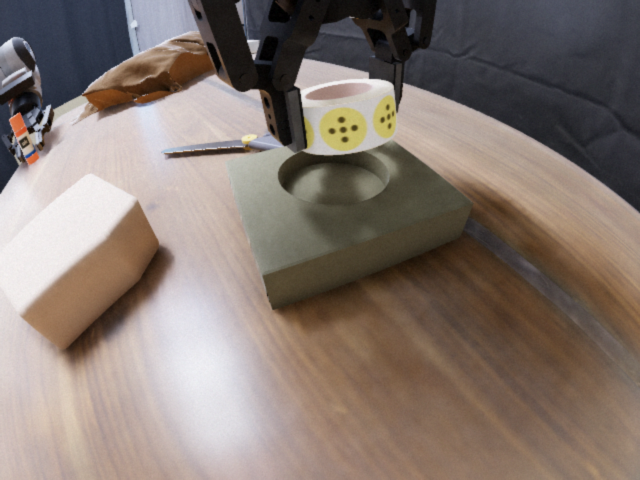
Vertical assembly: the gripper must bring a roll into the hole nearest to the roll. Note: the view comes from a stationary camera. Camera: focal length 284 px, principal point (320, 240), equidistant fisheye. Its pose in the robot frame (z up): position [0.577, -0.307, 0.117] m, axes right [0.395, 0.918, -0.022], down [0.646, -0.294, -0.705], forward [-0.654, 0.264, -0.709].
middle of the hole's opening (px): (333, 170)
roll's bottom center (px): (346, 132)
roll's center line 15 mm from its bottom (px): (342, 110)
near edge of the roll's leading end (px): (346, 154)
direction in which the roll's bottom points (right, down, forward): [0.19, 0.73, 0.65]
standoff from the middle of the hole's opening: 18 mm
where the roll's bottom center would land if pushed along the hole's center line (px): (345, 158)
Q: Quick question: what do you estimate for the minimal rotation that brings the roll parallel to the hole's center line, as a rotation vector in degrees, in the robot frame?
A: [-8, 7, 0]
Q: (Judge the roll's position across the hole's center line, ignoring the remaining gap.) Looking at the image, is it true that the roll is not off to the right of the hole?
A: No
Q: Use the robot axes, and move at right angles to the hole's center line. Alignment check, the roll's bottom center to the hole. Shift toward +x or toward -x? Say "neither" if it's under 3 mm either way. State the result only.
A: +x
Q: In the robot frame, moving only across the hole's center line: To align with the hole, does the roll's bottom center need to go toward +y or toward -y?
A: -y
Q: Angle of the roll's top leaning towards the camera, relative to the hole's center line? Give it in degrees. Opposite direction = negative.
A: -3
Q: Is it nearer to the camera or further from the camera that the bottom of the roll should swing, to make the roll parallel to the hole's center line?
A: further
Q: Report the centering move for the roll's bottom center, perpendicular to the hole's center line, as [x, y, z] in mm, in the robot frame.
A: [11.3, -13.8, 0.0]
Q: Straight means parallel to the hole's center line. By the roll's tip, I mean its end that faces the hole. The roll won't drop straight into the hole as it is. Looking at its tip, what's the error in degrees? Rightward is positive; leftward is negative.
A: +10°
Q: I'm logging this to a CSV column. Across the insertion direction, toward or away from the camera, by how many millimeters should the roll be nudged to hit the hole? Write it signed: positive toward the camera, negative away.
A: 16
